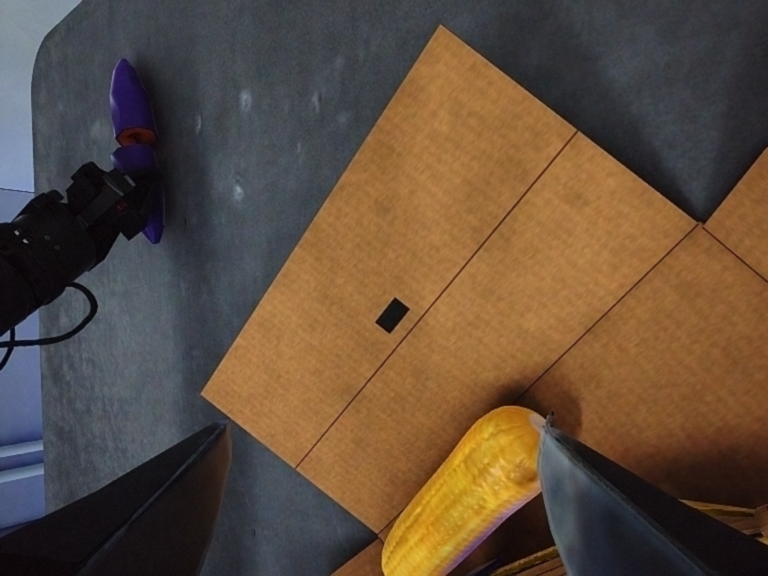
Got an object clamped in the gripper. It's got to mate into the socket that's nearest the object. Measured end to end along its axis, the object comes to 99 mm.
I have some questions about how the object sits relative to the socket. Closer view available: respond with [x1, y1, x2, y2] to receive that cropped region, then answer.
[80, 90, 180, 190]
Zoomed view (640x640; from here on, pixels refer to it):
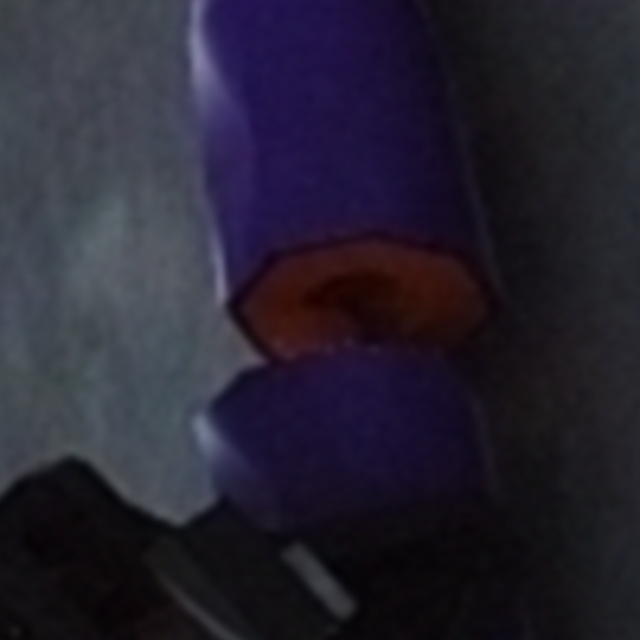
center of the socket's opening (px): [365, 307]
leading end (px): [312, 310]
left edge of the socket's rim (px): [300, 313]
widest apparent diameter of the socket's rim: 129 px
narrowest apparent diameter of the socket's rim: 69 px
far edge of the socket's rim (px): [371, 341]
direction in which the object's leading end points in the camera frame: [-0.31, -0.94, 0.17]
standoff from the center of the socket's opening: 0.6 mm
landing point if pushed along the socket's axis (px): [311, 307]
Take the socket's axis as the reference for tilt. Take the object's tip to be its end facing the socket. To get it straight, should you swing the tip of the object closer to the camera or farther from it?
farther
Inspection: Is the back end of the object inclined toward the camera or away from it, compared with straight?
The back end is inclined 5.0° away from the camera.
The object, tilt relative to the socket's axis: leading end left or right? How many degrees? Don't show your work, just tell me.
left, 3.5°
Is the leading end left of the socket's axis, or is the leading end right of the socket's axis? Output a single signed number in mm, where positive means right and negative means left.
-6.8
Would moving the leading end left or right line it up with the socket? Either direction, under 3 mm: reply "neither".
right
